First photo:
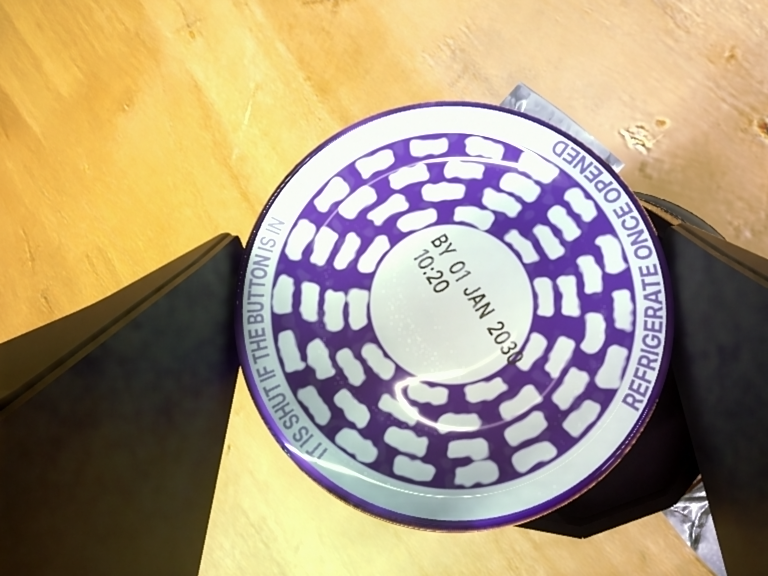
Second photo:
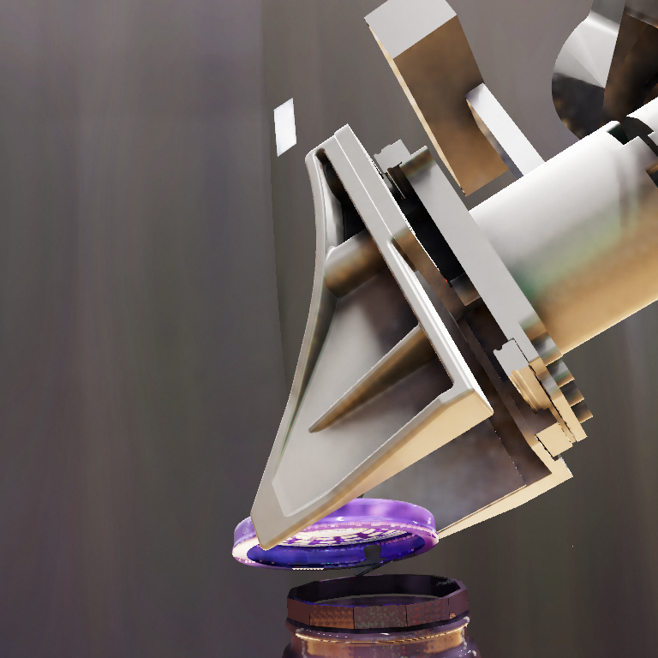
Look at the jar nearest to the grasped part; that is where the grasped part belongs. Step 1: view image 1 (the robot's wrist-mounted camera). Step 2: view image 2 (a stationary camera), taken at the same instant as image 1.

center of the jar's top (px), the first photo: (549,356)
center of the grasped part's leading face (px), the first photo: (449,311)
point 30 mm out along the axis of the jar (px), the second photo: (370,496)
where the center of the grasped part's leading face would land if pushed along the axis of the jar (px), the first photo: (469,314)
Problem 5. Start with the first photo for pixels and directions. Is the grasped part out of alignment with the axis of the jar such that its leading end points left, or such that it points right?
left
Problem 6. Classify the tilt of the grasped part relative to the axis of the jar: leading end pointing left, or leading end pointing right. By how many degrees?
16.4° left
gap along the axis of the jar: 14.1 mm
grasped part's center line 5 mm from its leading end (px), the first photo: (450,305)
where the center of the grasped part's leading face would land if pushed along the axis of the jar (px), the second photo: (338,595)
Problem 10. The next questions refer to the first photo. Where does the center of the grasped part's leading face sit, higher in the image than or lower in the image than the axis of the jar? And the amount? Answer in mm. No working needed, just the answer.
7.3 mm higher
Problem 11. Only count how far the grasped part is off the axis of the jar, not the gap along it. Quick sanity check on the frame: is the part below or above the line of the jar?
Above
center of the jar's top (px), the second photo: (375,588)
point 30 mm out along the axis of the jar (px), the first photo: (522,361)
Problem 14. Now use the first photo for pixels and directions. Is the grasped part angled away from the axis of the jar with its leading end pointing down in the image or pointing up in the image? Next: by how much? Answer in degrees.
8.8° down
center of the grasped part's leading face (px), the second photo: (335,550)
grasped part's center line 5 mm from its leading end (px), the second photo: (334,534)
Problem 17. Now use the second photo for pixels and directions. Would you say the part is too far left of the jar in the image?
Yes
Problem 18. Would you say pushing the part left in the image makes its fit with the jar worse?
Yes
